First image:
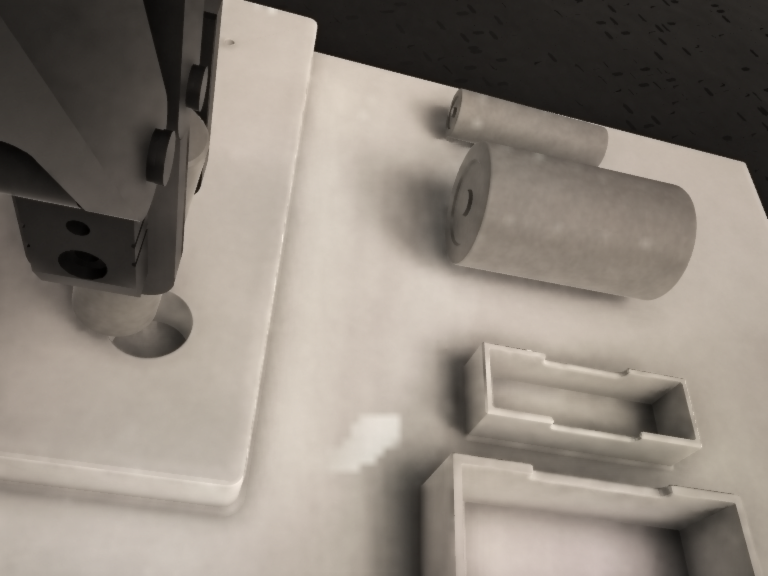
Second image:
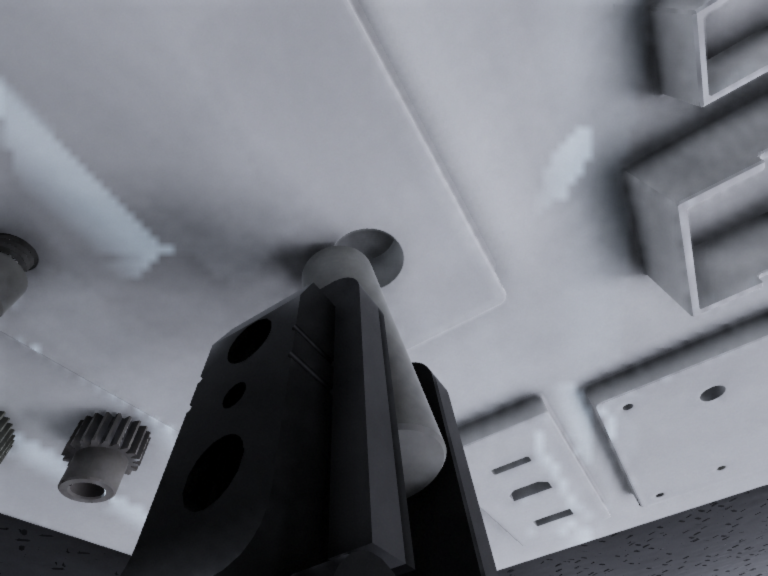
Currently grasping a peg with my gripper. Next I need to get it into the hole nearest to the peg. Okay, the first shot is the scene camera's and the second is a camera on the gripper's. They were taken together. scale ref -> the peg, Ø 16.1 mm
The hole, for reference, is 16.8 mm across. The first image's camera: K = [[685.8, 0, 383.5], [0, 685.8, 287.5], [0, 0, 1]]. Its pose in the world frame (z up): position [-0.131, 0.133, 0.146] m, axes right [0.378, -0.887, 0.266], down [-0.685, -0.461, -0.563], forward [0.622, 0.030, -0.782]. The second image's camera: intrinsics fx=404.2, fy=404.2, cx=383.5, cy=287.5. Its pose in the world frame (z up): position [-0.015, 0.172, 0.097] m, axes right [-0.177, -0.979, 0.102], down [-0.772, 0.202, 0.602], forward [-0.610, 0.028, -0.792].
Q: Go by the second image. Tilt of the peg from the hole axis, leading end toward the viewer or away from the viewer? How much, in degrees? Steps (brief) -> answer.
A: If it were straight, the peg would be seen about 35° from end-on
It's seen about 31° from end-on
Its tail end leans 35 - 31 = 4° toward the viewer, so its leading end points away from the viewer
Final answer: 4° away
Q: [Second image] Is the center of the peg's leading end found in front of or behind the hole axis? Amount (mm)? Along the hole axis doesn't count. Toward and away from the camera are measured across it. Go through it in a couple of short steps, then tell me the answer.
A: The second image: leading end at (337, 276), hole at (366, 261)
The first image: leading end at (115, 302), hole at (149, 321)
Let g be the gap along the axis, d the offset away from the second image's camera, and s the offset to the right in the second image
s ≈ -6.9 mm
In the second image it looks 2.6 mm out along the axis: 0.55 g + 0.83 d + 0.06 s = 2.6
In the first image it looks 3.8 mm out along the axis: 0.53 g - 0.62 d - 0.59 s = 3.8
Solving: g = 2.1 mm, d = 2.2 mm
Final answer: 2.2 mm behind
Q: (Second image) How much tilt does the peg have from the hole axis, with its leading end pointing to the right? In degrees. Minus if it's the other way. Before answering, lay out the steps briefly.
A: Leading end at (337, 276)
10 mm back along its center line: (343, 300)
If it were straight, that would be at (338, 304)
The difference has a component of 5.9 px to the right
At about 4.85 px/mm, that's 5.9 / 4.85 = 1.2 mm
Its tail end leans asin(1.2 / 10) = 7° that way, so its leading end points to the left
Final answer: -7
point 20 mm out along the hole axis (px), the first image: (149, 263)
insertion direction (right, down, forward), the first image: [-0.27, 0.56, 0.78]
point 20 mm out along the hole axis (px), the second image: (374, 319)
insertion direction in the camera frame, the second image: [-0.10, -0.60, 0.79]
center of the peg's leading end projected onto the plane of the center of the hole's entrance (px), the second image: (337, 271)
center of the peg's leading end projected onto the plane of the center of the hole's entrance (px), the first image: (115, 308)
